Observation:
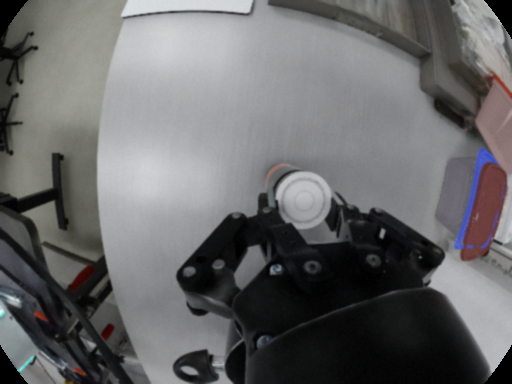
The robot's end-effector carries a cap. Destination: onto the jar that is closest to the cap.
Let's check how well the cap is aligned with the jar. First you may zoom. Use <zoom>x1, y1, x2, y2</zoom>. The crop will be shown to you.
<zoom>250, 130, 350, 230</zoom>
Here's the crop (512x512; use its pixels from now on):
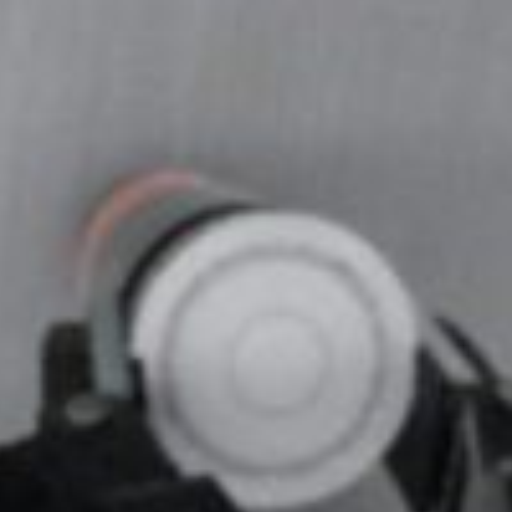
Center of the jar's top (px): (243, 334)
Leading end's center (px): (260, 348)
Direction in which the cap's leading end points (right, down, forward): [0.02, -0.14, 0.99]
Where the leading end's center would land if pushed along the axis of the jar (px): (244, 333)
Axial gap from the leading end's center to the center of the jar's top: 10 mm
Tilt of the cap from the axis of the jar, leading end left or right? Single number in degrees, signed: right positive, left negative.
+4
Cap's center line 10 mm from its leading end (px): (274, 360)
